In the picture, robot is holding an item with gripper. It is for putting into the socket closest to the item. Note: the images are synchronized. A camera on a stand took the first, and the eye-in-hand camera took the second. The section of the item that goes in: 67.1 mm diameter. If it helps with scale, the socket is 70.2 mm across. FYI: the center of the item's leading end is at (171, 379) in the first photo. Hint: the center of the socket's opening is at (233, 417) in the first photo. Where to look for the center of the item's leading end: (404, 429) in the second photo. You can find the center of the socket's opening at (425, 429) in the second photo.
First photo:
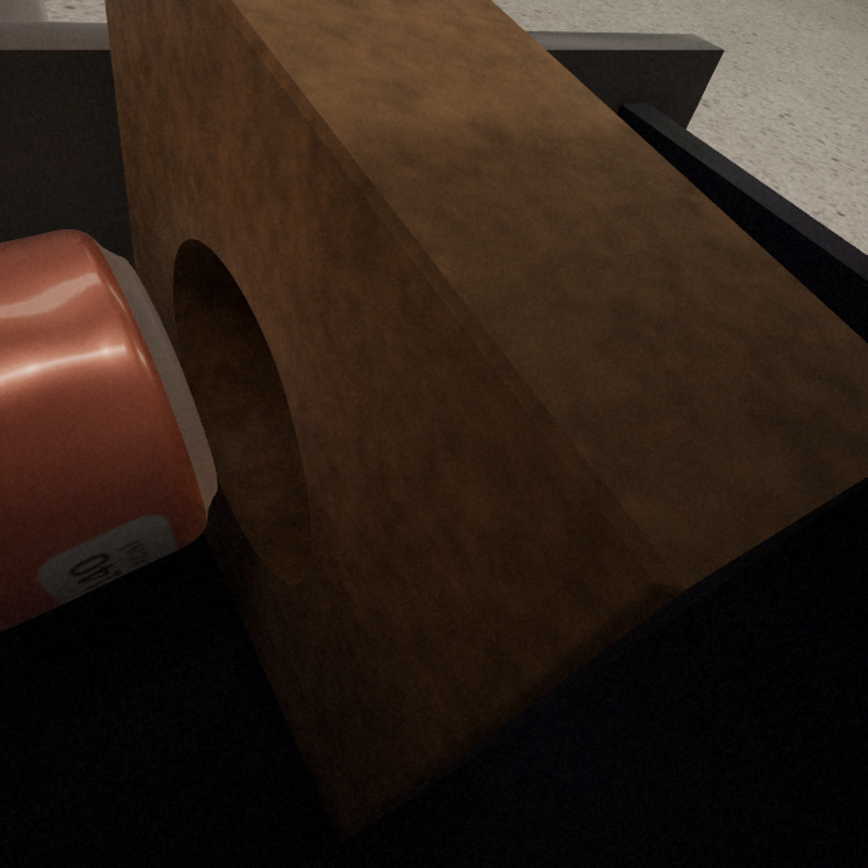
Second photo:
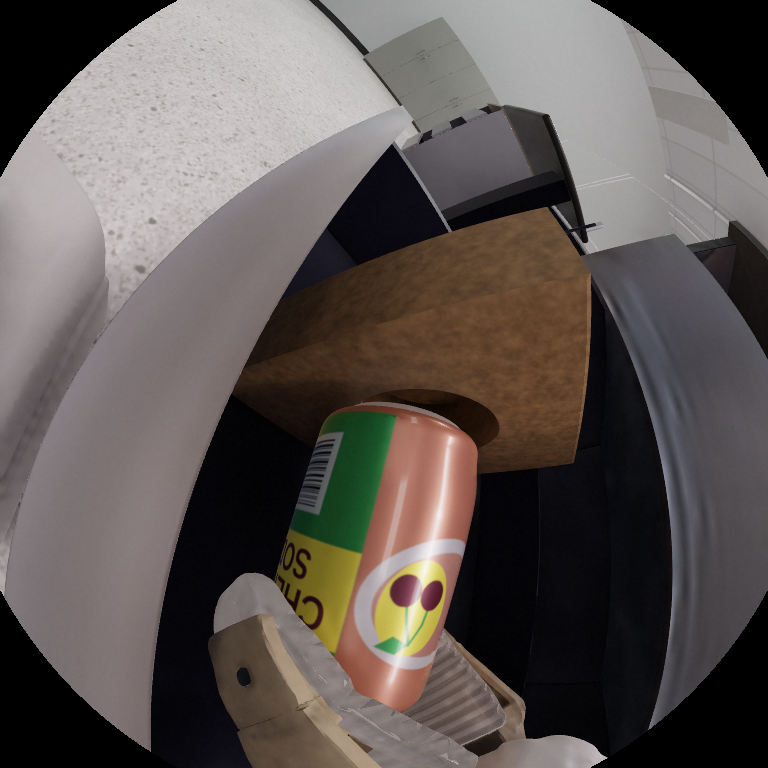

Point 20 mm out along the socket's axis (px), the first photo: (128, 446)
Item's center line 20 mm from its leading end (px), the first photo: (69, 413)
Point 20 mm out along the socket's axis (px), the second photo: (421, 469)
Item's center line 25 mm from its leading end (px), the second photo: (390, 486)
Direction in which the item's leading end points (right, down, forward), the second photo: [0.23, -0.85, 0.47]
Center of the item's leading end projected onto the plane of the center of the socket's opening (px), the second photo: (405, 415)
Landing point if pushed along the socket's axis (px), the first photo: (205, 371)
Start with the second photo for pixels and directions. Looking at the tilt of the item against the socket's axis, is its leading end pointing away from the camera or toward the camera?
Toward
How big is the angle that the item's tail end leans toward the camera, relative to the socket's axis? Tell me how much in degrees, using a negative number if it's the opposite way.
-4
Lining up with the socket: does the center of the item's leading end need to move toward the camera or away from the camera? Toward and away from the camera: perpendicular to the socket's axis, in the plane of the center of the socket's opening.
Away
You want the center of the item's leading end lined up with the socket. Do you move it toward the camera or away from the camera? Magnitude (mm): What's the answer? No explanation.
Away, 12.7 mm
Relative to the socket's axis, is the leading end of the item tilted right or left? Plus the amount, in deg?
Right, 6 degrees
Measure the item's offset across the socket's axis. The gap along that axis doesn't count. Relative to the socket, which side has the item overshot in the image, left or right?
Left
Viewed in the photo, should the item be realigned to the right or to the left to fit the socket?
Right
